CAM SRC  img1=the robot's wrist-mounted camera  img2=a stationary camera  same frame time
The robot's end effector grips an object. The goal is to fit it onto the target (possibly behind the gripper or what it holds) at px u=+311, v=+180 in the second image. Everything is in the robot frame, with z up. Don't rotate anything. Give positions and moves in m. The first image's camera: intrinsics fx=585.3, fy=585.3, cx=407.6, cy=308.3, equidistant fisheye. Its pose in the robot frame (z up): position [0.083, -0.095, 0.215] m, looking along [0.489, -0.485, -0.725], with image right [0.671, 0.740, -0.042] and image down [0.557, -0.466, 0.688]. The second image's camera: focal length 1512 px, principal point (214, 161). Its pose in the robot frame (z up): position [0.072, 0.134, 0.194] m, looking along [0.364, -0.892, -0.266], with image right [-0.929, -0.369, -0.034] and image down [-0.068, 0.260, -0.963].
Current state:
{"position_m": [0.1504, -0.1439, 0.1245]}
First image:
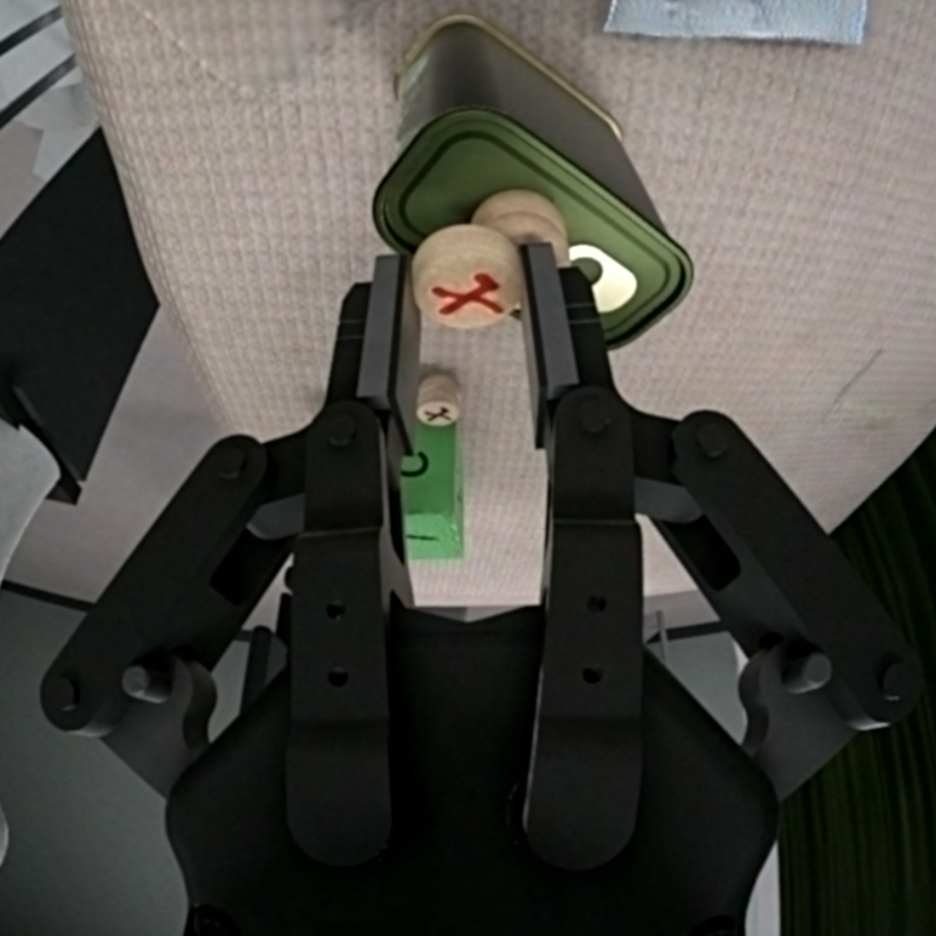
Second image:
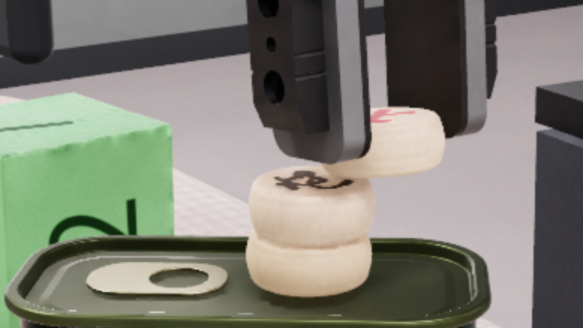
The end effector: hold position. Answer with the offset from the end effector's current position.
[0.0000, 0.0000, 0.0000]
